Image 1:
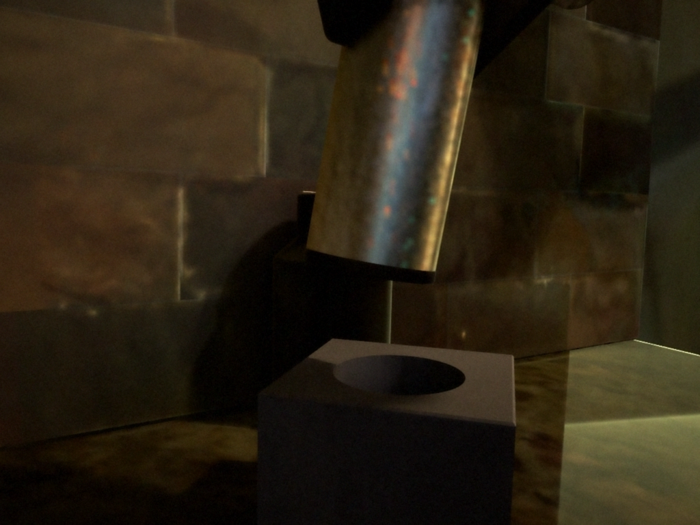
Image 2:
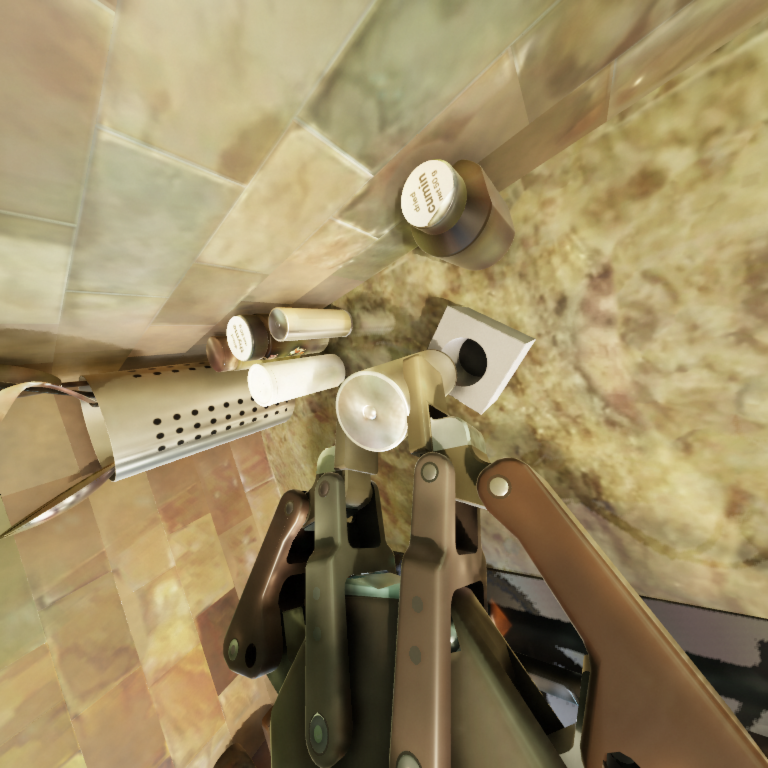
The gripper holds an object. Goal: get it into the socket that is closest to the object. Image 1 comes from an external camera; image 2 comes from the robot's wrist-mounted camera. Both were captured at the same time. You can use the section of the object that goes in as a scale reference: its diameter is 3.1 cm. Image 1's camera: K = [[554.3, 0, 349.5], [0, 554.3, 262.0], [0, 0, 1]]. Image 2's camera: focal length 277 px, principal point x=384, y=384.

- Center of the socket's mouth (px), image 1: x=398, y=372
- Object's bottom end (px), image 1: x=368, y=271
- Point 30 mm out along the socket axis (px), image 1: x=402, y=253
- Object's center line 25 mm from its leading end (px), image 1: x=387, y=164
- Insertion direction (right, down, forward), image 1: [-0.02, 0.99, 0.10]
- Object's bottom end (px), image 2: x=431, y=374
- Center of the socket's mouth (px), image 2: x=461, y=362
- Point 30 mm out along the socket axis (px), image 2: x=443, y=369
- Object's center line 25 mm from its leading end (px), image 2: x=418, y=382
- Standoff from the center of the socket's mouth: 26 mm
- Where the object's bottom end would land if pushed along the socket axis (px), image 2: x=448, y=368
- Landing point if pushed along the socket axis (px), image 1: x=365, y=379

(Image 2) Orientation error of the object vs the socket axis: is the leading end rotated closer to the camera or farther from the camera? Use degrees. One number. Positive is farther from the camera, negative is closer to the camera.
8

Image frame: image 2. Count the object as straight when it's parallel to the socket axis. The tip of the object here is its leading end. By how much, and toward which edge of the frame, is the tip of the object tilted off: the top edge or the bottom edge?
3° toward the top edge

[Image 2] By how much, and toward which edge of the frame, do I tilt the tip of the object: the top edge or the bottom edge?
3° toward the bottom edge

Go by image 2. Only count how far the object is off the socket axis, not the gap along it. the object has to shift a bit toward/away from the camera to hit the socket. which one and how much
toward, 10 mm

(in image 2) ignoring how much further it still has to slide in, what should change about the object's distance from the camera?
make it closer

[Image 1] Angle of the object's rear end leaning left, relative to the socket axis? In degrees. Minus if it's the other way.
-9

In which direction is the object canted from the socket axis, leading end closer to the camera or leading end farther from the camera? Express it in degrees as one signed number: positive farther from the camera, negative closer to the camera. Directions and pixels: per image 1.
-2

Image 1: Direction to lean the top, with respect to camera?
Toward the camera.
